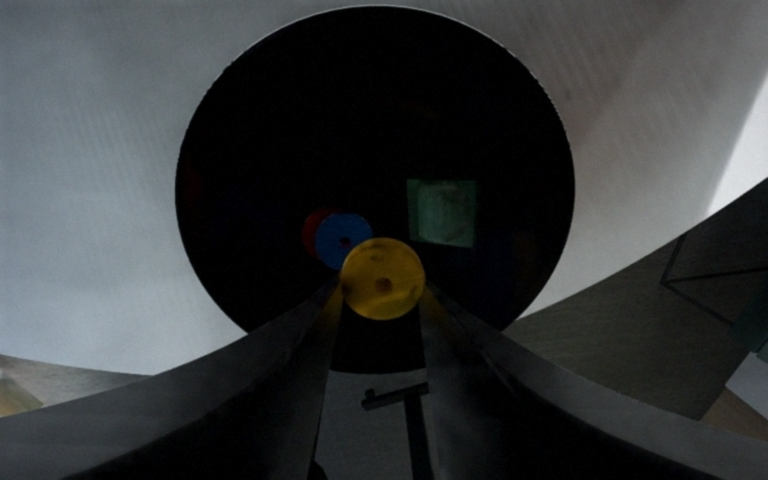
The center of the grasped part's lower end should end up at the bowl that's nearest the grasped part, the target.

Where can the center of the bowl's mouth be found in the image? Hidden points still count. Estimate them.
(381, 251)

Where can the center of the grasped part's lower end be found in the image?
(382, 273)

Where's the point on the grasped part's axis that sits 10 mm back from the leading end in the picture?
(383, 285)

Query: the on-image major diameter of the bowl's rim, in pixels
391 px

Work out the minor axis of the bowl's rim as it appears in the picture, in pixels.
358 px

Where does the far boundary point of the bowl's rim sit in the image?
(391, 372)

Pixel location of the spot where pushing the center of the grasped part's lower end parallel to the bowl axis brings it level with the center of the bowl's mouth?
(381, 269)

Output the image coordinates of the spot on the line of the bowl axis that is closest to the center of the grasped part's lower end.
(382, 255)

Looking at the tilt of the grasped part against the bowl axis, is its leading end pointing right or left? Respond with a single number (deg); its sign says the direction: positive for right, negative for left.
+0.1

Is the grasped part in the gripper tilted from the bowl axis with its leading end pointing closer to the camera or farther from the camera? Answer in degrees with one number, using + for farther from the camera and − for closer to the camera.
+6.4

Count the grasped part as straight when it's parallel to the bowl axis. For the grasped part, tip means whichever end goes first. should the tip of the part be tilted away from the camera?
no

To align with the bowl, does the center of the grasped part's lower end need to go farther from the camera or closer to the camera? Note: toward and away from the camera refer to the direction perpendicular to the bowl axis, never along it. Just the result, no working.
closer

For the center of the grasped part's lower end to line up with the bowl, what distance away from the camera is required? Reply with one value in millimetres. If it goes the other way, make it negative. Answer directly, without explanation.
-9.9
